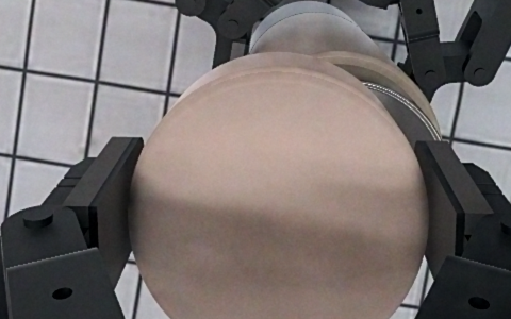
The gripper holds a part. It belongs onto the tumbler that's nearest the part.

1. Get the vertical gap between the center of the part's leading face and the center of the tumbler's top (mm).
12.3 mm
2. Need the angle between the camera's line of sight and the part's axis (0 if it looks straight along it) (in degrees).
19 degrees
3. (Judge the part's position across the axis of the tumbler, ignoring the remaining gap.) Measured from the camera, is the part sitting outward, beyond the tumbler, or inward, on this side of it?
Inward
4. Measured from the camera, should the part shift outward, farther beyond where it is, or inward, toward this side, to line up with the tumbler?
Outward
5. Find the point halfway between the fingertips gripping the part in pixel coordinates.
(278, 179)
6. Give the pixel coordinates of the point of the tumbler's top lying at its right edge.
(450, 164)
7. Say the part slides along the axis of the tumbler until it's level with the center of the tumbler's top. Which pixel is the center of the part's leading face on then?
(277, 161)
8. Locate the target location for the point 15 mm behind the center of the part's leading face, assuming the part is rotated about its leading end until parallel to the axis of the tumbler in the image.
(279, 204)
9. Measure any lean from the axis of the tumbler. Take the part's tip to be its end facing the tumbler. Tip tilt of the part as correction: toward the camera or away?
As correction, the tip should be tilted 3° toward the camera.
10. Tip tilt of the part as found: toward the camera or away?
As found, the tip is tilted 3° away from the camera.
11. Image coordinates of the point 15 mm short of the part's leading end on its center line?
(277, 201)
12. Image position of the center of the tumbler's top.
(345, 182)
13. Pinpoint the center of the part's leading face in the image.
(278, 179)
